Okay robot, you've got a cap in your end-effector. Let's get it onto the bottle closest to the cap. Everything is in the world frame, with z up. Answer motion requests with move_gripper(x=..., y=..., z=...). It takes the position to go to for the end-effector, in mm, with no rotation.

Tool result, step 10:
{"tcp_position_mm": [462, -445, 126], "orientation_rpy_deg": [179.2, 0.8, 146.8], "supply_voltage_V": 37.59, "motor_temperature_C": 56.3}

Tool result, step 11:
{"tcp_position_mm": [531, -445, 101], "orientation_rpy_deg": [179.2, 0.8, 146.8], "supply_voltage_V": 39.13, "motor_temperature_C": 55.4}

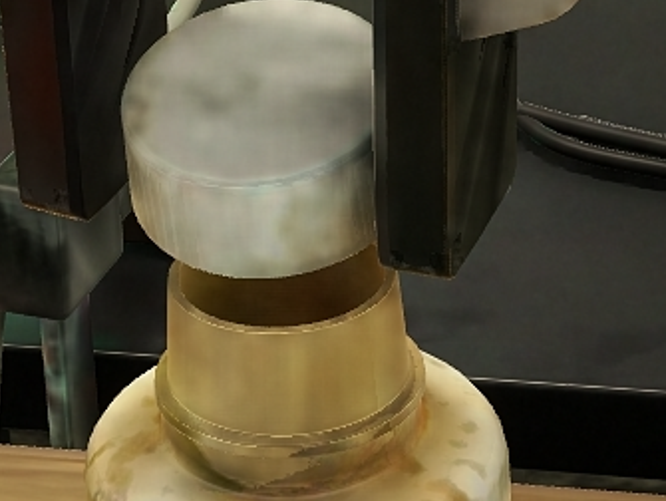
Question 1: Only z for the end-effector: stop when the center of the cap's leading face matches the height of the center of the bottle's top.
move_gripper(x=531, y=-445, z=92)
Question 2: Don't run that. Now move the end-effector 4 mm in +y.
move_gripper(x=531, y=-441, z=101)
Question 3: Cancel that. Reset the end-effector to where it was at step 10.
move_gripper(x=462, y=-445, z=126)
